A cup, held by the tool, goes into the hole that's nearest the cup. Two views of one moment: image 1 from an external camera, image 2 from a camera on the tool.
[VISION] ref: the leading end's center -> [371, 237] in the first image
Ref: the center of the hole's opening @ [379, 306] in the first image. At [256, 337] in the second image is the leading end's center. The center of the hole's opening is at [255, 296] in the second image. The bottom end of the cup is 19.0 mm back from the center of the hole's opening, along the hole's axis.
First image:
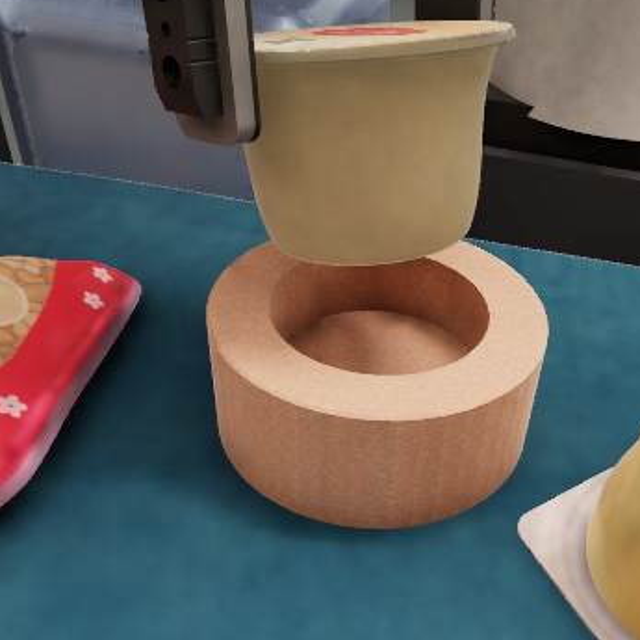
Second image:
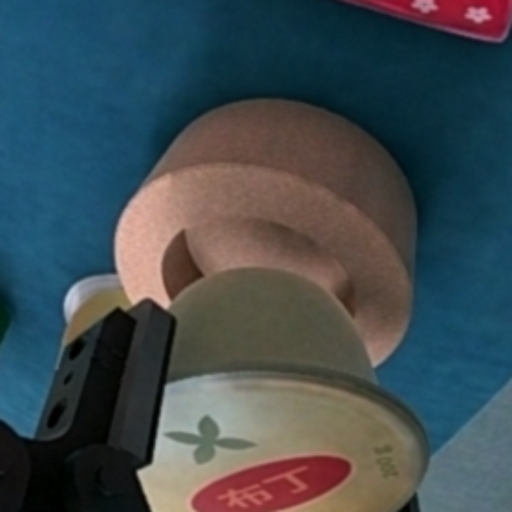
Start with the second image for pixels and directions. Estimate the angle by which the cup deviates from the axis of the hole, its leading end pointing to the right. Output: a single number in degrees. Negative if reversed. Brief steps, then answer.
Leading end at [256, 337]
50 mm back along its center line: [260, 483]
If it were straight, that would be at [207, 488]
The difference has a component of 47.0 px to the right
At about 4.39 px/mm, that's 47.0 / 4.39 = 10.7 mm
Its rear end leans asin(10.7 / 50) = 12° that way, so its leading end points to the left
Answer: -12
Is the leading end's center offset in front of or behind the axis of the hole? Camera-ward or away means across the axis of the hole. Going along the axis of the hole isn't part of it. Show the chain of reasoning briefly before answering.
The second image: leading end at [256, 337], hole at [255, 296]
The first image: leading end at [371, 237], hole at [379, 306]
Let g be the gap along the axis, d the offset away from the second image's camera, and s the offset to the right in the second image
s ≈ 4.4 mm
In the second image it looks 11.2 mm out along the axis: 0.74 g + 0.68 d - 0.01 s = 11.2
In the first image it looks -3.4 mm across the axis (right is positive): 0.99 d + 0.13 s = -3.4
Solving: g = 18.9 mm, d = -4.0 mm
Answer: In front
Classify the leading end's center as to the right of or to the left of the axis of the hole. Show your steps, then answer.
Leading end at [256, 337], hole at [255, 296]
Gap along the axis ≈ 19.0 mm
Pushed straight in, it lands at [271, 292]
Its miss has a component of 14.0 px to the right
Scale that way ≈ 3.21 px/mm
Offset = 14.0 / 3.21 = 4.4 mm
Answer: Right
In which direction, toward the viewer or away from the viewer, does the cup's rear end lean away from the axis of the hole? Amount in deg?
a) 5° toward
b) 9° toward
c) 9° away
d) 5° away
b
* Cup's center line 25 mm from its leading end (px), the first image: [363, 141]
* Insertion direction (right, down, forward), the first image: [-0.08, 0.71, 0.70]
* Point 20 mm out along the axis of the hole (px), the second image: [238, 342]
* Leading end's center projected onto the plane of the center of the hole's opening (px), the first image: [368, 296]
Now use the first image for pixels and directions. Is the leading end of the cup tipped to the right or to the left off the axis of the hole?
Right
